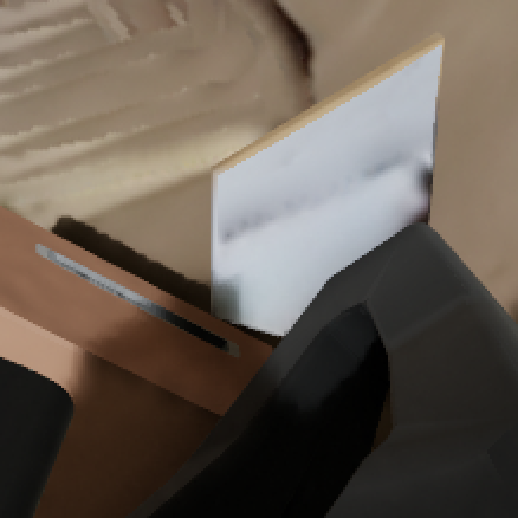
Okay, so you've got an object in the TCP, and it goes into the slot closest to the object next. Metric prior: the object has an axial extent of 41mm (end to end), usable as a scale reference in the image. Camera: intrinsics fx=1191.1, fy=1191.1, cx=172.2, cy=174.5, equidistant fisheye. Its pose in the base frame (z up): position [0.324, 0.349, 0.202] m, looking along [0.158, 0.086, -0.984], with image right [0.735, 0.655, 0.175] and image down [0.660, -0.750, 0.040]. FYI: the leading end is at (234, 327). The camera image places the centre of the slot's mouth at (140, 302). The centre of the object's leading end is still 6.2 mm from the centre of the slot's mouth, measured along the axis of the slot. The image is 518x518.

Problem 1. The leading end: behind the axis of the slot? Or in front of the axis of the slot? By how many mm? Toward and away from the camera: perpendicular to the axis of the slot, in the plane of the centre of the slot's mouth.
In front, 4.7 mm
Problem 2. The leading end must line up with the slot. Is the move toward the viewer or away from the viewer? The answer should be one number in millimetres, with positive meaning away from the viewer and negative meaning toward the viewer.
+4.7
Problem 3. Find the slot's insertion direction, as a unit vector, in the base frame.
[0.20, -0.91, -0.36]
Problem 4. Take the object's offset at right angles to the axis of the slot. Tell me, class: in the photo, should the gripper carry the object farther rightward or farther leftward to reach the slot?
It should carry it farther leftward.
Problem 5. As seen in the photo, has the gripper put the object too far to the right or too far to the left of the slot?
It has put it too far to the right.
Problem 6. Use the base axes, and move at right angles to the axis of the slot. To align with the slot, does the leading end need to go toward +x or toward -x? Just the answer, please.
-x
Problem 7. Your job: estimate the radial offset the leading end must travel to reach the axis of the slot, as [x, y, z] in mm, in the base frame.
[-9.8, 0.6, -6.8]
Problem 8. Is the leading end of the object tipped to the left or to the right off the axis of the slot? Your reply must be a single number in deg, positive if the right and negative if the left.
0
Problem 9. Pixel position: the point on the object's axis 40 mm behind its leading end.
(430, 41)
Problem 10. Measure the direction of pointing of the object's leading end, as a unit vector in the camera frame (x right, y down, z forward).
[-0.52, 0.81, 0.29]
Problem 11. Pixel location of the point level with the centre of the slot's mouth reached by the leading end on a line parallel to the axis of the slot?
(206, 366)
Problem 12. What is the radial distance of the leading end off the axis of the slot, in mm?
11.9 mm
